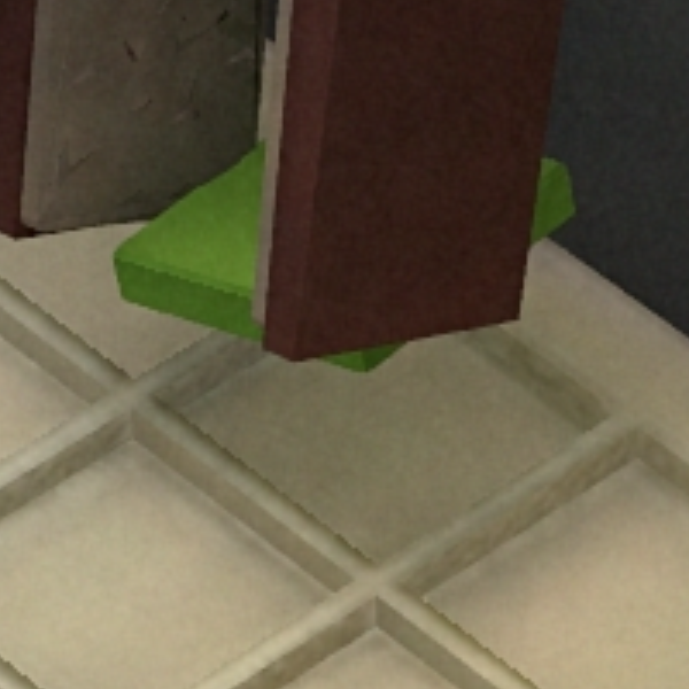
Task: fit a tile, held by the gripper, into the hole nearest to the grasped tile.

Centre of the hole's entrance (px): [385, 402]
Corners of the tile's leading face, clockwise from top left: [118, 299], [331, 141], [578, 210], [366, 374]
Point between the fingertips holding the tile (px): [251, 261]
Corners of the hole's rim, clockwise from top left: [152, 393], [396, 243], [619, 412], [373, 569]
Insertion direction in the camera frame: [-0.01, 0.72, 0.69]
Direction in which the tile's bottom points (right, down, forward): [0.17, 0.84, 0.52]
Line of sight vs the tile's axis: 60°
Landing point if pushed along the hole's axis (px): [348, 429]
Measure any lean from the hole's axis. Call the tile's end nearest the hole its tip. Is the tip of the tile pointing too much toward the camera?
Yes
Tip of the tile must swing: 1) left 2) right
1
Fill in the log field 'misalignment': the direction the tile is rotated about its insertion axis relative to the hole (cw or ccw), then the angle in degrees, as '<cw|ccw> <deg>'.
ccw 9
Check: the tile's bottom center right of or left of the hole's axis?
Left
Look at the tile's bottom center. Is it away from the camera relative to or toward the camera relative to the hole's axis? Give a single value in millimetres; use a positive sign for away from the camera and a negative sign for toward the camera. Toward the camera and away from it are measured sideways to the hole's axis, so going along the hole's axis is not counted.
-3.1
